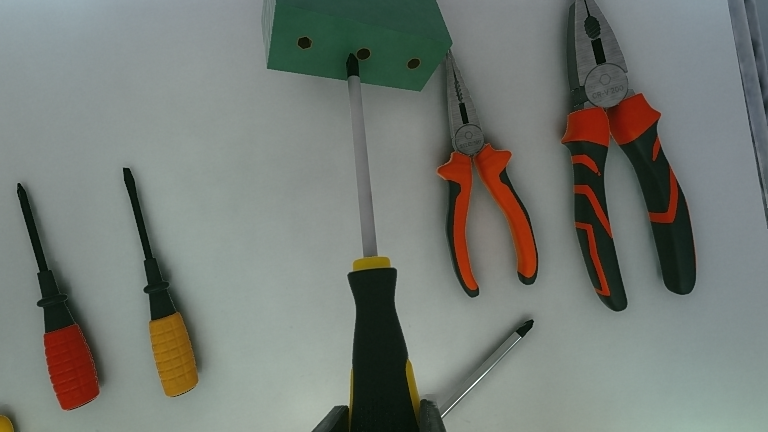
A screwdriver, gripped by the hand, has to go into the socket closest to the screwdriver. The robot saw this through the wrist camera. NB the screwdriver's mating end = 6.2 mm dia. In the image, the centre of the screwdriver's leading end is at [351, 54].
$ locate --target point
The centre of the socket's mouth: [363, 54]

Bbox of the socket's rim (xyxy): [356, 48, 370, 59]
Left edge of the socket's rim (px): [356, 55]
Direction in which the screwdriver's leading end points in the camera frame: [-0.10, -0.97, 0.23]
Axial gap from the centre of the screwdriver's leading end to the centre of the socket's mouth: 0.6 mm
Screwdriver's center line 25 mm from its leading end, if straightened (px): [360, 93]
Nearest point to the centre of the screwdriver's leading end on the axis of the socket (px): [363, 55]
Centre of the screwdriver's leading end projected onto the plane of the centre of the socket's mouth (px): [351, 53]
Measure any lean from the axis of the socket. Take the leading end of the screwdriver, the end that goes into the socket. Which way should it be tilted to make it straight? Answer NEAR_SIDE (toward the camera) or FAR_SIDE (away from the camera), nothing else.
FAR_SIDE
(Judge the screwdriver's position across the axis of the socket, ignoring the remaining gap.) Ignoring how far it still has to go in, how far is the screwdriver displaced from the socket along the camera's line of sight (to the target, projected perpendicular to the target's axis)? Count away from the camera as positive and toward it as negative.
-2.5 mm
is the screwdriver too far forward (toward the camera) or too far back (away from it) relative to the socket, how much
too far forward, 2.5 mm
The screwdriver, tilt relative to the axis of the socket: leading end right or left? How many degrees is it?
7 degrees right
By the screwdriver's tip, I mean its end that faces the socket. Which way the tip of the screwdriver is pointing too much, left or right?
It points too much to the right.
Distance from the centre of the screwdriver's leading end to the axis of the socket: 6.4 mm
